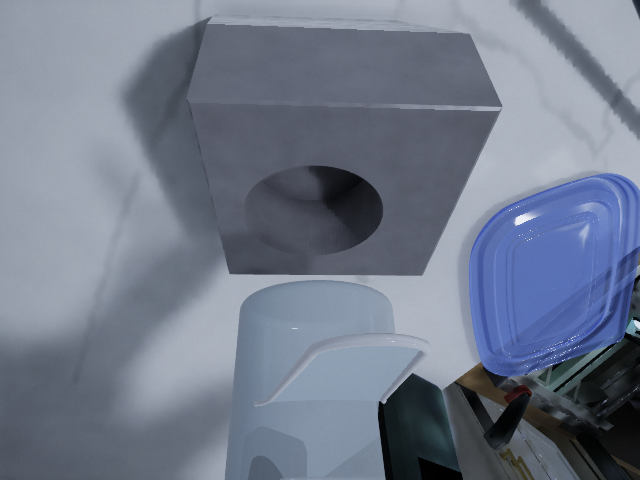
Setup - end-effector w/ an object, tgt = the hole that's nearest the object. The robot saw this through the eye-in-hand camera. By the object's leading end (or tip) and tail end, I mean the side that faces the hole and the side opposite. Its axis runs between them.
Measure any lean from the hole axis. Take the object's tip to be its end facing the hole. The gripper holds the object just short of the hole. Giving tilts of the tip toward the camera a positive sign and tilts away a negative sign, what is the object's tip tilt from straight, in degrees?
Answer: +9°
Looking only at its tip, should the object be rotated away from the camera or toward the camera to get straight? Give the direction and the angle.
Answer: Away from the camera, 9°
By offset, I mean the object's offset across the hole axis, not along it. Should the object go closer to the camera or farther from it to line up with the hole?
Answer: Closer
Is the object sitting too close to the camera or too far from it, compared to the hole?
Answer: Too far
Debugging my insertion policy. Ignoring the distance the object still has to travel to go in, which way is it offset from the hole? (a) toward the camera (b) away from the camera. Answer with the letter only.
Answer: b
